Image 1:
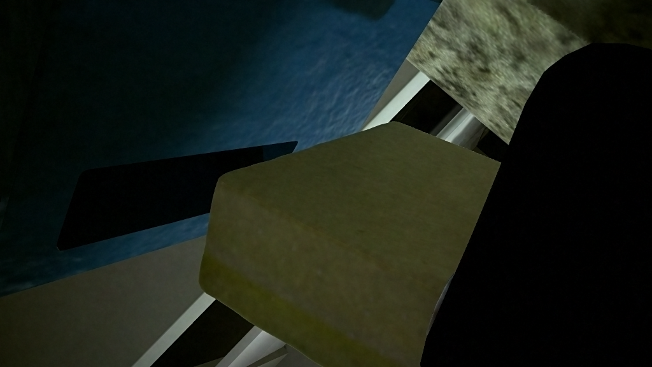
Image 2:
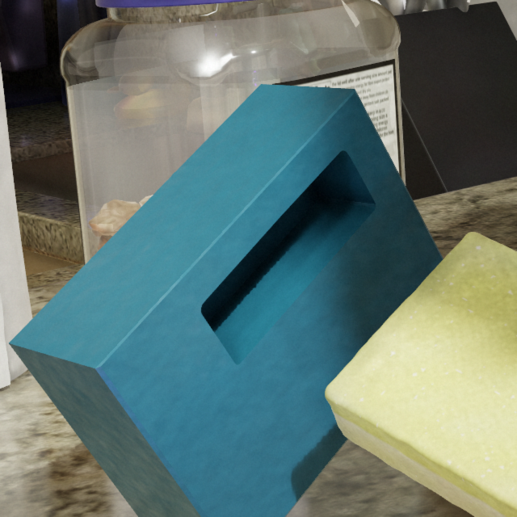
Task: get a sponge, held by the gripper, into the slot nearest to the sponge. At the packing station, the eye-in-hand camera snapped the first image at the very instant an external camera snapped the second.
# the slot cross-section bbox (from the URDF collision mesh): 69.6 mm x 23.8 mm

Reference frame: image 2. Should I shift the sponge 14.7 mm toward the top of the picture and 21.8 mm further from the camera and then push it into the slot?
Not yet. That move goes the wrong way. Swing the sponge's rear end 14° toward the top of the picture and 10° nearer to the camera, pivoting on its leading end. Move the sponge 14.7 mm toward the top of the picture and 21.8 mm nearer to the camera. Then slide it straight in.

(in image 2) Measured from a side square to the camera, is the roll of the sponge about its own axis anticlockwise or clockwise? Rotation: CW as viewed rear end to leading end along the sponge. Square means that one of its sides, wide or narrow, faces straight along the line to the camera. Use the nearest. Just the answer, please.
Clockwise

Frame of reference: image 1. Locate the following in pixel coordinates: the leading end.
(310, 185)

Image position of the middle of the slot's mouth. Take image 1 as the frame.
(196, 187)

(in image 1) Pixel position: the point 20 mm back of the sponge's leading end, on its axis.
(393, 227)

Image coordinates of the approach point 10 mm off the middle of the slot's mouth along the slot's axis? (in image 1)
(220, 214)

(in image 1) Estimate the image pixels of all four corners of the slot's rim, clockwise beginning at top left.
(81, 170), (300, 139), (266, 198), (52, 253)

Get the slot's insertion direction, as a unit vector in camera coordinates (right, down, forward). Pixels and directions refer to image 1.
[-0.67, -0.65, 0.35]

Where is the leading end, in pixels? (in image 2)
(403, 328)

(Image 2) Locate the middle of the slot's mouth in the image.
(291, 254)

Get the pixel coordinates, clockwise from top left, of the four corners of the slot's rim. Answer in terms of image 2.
(344, 146), (377, 206), (236, 367), (197, 307)

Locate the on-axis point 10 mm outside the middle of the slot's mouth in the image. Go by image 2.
(315, 258)

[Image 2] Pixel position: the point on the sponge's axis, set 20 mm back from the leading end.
(458, 357)

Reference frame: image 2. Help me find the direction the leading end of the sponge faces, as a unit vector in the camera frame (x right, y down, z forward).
[-0.70, -0.38, 0.60]

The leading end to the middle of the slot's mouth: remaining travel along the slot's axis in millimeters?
28.2 mm

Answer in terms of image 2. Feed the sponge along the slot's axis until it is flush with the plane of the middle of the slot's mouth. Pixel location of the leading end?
(334, 313)

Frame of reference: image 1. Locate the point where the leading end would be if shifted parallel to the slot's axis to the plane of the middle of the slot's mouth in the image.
(229, 105)
